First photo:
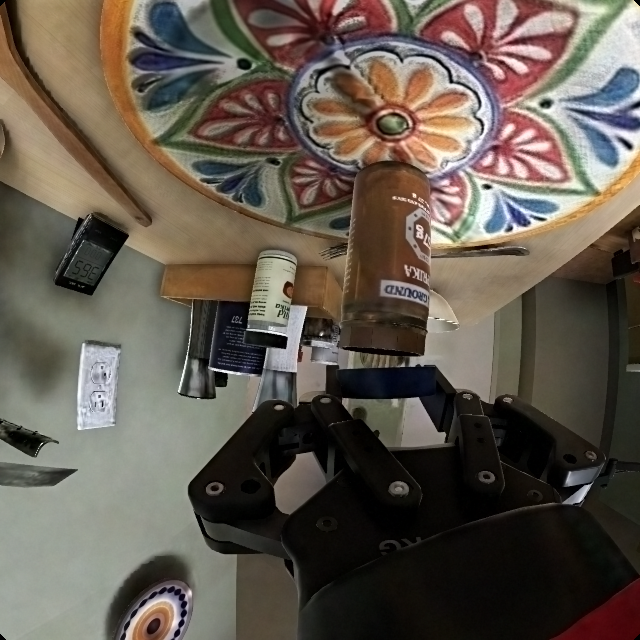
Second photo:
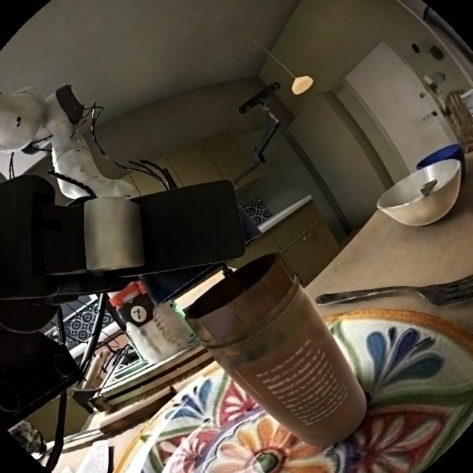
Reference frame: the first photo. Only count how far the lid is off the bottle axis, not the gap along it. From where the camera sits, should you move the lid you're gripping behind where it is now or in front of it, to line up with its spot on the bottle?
Behind
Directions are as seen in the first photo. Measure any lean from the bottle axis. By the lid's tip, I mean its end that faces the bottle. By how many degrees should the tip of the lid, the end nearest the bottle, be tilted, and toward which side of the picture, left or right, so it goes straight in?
7° to the right
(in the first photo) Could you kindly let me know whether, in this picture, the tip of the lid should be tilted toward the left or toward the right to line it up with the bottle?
The tip should be tilted toward the right.
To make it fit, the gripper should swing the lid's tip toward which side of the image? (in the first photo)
Right
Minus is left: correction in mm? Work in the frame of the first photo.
-3.5 mm
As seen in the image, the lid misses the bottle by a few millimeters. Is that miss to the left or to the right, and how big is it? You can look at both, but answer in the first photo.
To the right, 3.5 mm
